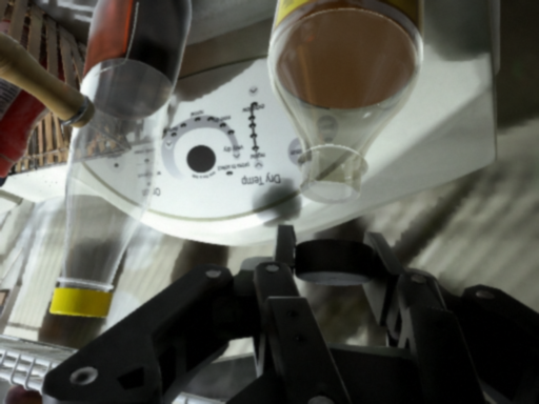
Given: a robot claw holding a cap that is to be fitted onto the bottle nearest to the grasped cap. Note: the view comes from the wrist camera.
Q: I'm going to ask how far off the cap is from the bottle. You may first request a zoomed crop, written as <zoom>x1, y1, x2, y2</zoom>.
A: <zoom>260, 140, 430, 310</zoom>
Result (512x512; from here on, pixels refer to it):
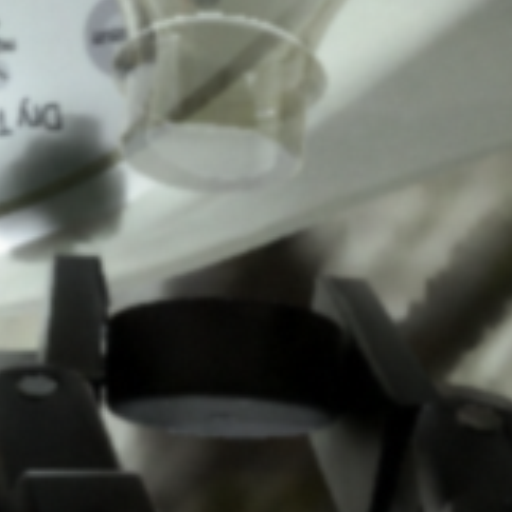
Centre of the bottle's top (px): (208, 161)
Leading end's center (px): (222, 328)
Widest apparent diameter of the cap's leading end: 236 px
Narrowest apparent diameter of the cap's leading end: 60 px
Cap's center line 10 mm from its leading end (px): (221, 405)
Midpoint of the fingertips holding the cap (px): (201, 323)
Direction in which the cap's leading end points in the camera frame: [0.08, -0.93, 0.36]
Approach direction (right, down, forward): [0.15, -0.92, 0.36]
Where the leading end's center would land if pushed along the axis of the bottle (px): (235, 177)
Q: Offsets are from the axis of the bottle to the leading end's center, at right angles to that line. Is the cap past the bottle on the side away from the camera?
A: Yes
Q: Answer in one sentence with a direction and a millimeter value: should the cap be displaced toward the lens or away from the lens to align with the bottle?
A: It should be displaced 4.6 mm toward the lens.
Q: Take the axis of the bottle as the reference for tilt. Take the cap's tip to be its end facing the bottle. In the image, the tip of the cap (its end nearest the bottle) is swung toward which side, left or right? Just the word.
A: left
